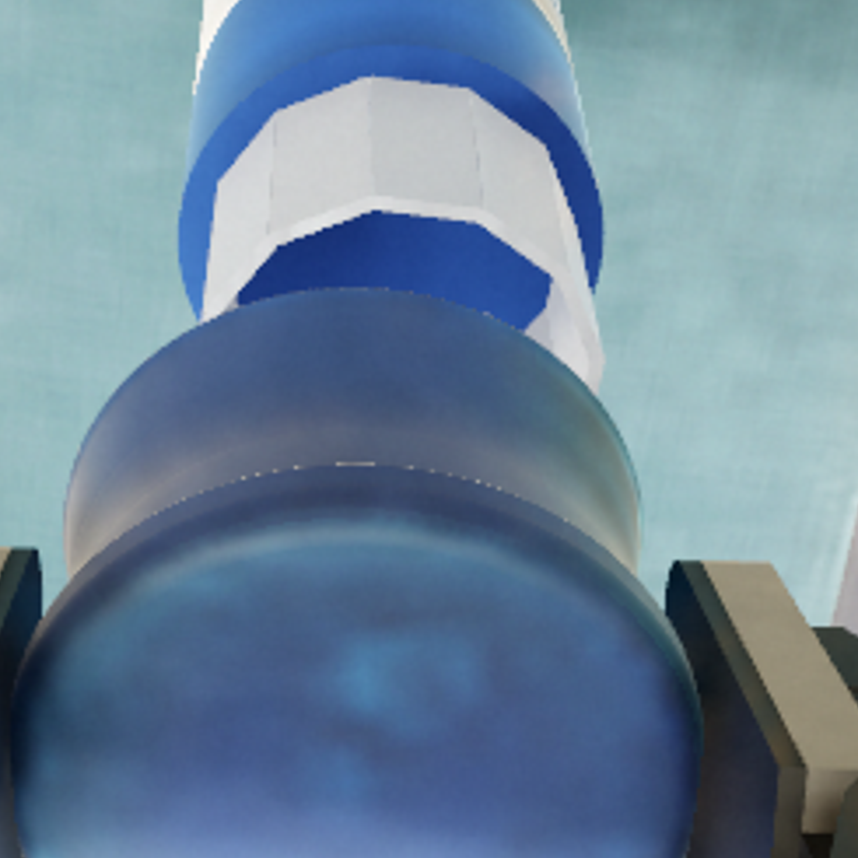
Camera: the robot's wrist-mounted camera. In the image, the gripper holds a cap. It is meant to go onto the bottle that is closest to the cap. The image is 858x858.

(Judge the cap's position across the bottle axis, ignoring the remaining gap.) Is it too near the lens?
Yes
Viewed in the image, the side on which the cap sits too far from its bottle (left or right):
Left
